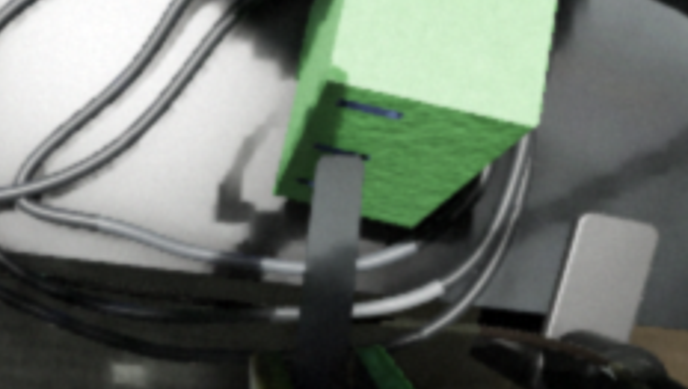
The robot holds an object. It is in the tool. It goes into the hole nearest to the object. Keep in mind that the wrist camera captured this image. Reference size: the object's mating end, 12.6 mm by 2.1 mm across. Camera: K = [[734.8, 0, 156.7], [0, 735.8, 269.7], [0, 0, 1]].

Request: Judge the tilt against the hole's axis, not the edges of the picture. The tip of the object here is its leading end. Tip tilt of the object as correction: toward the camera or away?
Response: As correction, the tip should be tilted 8° toward the camera.
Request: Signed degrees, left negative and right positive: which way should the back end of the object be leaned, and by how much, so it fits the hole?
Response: -5°
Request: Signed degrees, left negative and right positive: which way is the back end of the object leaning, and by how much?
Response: +5°
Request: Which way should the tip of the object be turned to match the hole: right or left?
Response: Right
